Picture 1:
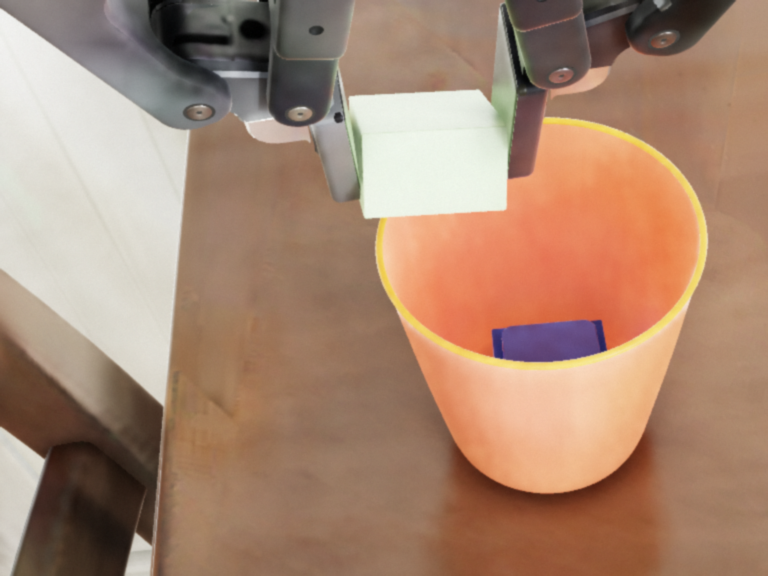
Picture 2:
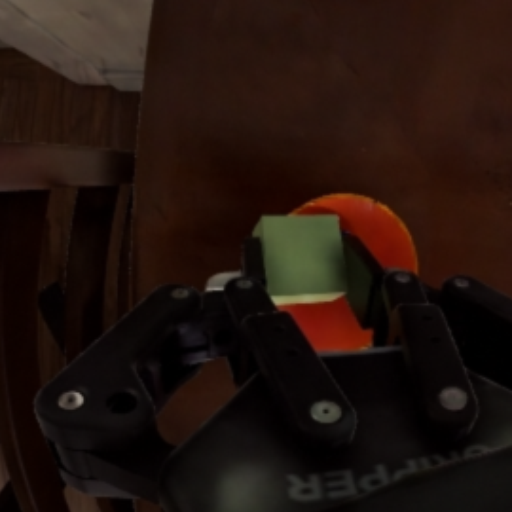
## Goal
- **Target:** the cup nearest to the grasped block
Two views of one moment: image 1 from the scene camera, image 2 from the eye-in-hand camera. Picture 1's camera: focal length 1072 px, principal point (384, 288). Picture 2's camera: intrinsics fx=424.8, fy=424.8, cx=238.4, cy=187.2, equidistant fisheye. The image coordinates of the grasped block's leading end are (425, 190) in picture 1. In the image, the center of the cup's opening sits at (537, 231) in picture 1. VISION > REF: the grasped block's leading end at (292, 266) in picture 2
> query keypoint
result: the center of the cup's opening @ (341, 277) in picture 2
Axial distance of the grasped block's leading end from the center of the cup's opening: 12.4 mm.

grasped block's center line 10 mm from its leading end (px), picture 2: (298, 260)
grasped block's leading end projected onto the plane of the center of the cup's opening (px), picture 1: (431, 225)
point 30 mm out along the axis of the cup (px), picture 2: (358, 294)
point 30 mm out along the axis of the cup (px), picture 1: (532, 141)
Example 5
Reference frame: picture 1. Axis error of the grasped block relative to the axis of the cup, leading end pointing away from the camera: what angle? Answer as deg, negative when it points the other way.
-27.6
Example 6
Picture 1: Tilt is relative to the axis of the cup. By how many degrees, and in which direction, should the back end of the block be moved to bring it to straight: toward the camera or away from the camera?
27.6°, toward the camera
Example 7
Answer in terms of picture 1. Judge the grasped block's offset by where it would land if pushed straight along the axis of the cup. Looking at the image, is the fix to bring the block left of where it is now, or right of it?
The fix is to bring it right.
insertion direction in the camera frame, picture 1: [0.15, 0.60, 0.78]
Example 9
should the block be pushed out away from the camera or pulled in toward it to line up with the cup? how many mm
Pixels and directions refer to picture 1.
pulled in toward the camera, 5.8 mm
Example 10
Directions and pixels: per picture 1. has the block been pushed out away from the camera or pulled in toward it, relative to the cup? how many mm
pushed out away from the camera, 5.8 mm
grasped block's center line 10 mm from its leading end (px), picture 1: (424, 149)
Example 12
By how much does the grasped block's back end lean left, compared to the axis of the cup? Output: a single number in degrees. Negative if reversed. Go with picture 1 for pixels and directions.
-7.0
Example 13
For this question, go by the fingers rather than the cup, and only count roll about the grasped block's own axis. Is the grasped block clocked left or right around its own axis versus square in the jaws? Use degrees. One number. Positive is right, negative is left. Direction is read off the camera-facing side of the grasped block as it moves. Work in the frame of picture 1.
+3.6
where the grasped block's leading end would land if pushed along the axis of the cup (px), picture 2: (289, 261)
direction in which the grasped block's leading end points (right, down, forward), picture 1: [0.02, 0.91, 0.42]
